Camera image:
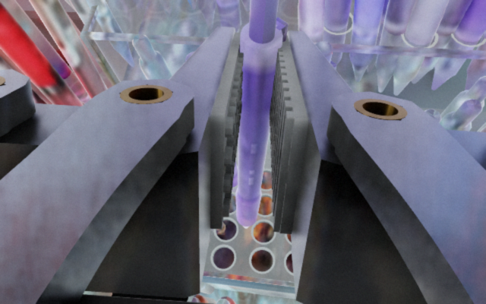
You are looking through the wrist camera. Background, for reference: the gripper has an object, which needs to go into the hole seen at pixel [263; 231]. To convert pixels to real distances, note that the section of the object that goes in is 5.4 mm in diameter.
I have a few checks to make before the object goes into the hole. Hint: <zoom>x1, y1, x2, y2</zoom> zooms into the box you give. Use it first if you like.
<zoom>190, 170, 290, 270</zoom>
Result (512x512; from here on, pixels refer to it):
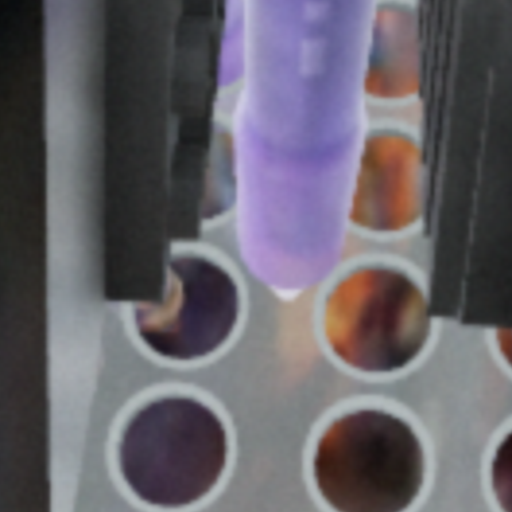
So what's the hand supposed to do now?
Swing the object's tail end 5.3° left and 6.4° down in the image, pivoting on its leading end. Shift the object 9.3 mm right. Then push it straight in.
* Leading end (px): [286, 294]
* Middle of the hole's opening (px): [376, 316]
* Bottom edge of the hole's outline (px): [378, 372]
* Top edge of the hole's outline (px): [375, 262]
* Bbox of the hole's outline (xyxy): [322, 262, 431, 371]
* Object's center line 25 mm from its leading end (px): [293, 204]
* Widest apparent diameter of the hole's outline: 110 px
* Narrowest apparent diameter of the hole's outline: 108 px
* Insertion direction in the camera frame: [0.07, 0.41, 0.91]
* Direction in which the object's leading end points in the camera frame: [-0.02, 0.51, 0.86]
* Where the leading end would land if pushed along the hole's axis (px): [289, 303]
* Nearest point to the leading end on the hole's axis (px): [375, 307]
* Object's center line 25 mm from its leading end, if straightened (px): [269, 233]
